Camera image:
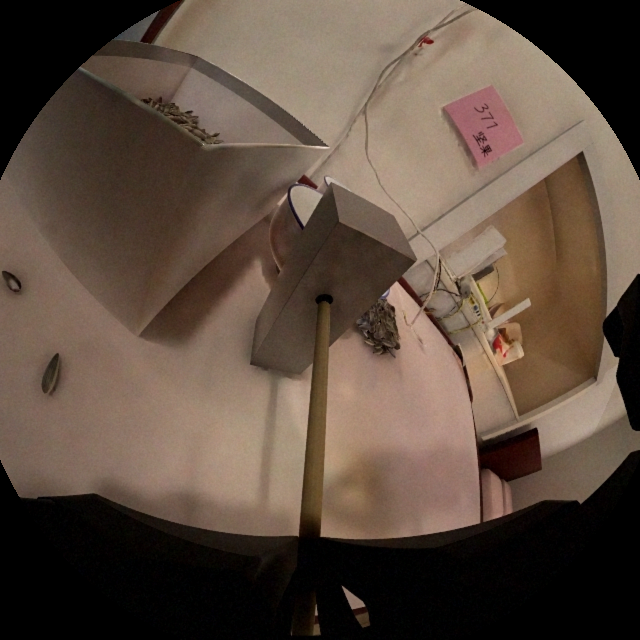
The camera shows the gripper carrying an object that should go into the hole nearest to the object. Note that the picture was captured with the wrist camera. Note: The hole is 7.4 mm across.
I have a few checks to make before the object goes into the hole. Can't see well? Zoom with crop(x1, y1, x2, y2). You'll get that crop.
crop(260, 270, 360, 370)
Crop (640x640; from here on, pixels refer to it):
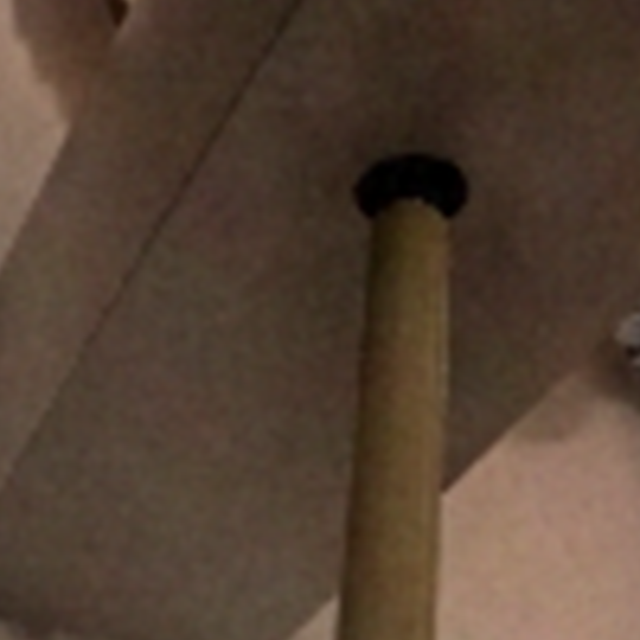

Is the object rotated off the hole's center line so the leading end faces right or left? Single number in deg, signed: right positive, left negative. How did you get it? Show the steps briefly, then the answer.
Leading end at [410, 216]
20 mm back along its center line: [396, 456]
If it were straight, that would be at [425, 452]
The difference has a component of 28.9 px left
At about 15.59 px/mm, that's 28.9 / 15.59 = 1.9 mm
Its rear end leans asin(1.9 / 20) = 5° that way, so its leading end points right
Answer: 5

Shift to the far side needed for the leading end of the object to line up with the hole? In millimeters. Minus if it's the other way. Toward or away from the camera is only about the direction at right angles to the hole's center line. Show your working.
Leading end at [410, 216], hole at [412, 193]
Gap along the axis ≈ 1.6 mm
Pushed straight in, it lands at [409, 199]
Its miss has a component of 5.9 px to the far side
Scale that way ≈ 9.18 px/mm
Offset = 5.9 / 9.18 = 0.6 mm
Answer: -0.6

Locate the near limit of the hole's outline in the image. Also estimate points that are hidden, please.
[409, 157]

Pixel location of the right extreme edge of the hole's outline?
[463, 189]

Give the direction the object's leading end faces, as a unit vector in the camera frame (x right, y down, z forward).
[0.06, -0.81, 0.58]

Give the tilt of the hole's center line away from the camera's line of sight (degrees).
48°
